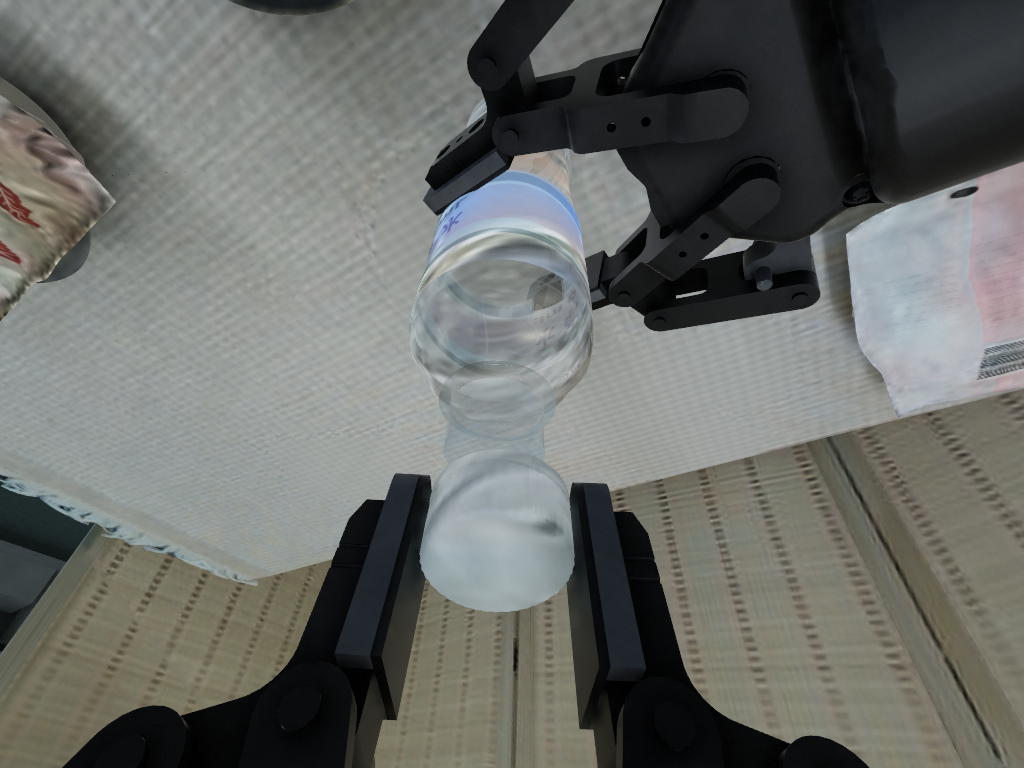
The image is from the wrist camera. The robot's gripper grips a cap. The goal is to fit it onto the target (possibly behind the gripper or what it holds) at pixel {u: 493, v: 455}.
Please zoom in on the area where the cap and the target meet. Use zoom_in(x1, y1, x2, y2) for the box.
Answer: zoom_in(350, 350, 660, 660)
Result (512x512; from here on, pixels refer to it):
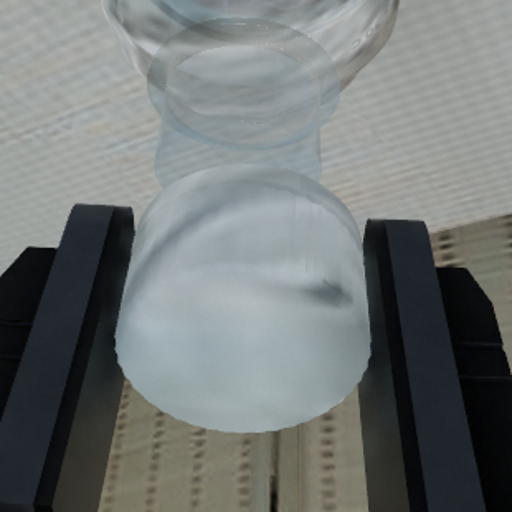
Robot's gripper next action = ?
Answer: Swing the cap's back end 14.7 degrees away from the camera, pivoting on its leading end. Move the cap 2.3 mm left and 2.9 mm away from the camera. Then guide it straight on.
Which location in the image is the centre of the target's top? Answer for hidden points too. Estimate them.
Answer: (237, 173)
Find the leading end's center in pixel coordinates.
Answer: (248, 254)
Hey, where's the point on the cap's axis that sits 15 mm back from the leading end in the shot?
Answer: (244, 349)
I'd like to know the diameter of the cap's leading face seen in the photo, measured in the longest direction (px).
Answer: 228 px
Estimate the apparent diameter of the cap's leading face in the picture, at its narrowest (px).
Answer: 168 px
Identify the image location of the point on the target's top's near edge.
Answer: (240, 120)
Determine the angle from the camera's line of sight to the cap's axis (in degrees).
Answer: 45.6 degrees
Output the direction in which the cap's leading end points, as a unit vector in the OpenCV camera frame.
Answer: [0.01, -0.52, 0.86]
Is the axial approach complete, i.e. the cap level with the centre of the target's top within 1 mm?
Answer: no
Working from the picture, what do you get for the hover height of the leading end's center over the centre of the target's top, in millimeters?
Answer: 14.9 mm
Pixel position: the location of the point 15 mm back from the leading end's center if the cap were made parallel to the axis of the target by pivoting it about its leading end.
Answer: (241, 366)
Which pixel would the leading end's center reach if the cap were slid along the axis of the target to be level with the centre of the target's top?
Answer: (253, 163)
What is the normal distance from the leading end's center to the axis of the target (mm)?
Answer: 3.7 mm
